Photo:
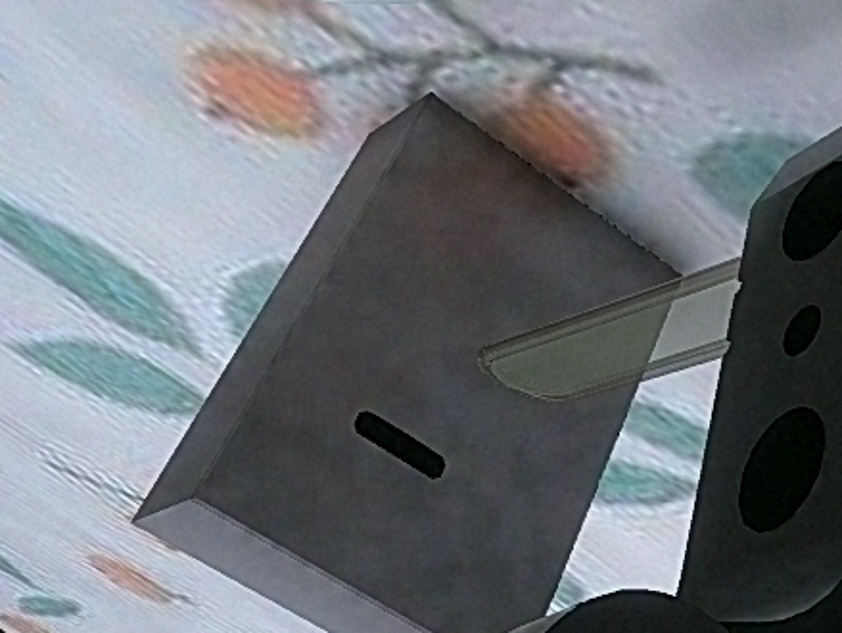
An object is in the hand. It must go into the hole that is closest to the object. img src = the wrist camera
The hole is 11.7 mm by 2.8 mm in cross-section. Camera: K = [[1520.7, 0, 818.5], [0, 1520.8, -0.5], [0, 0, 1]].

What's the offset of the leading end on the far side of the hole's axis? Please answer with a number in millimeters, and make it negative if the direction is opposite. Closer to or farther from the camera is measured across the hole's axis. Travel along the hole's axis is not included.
-1.5

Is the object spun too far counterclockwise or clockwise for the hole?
Counterclockwise

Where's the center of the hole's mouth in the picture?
[400, 444]

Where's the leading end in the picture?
[505, 382]

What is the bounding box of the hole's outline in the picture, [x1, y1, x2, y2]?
[354, 411, 445, 478]

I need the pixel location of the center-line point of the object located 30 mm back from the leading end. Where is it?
[686, 317]

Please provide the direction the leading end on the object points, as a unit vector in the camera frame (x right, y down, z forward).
[-0.65, 0.35, 0.68]

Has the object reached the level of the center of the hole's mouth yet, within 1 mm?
No

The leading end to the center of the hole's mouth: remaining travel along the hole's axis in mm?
26.4 mm

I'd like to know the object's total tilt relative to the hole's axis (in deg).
1 deg
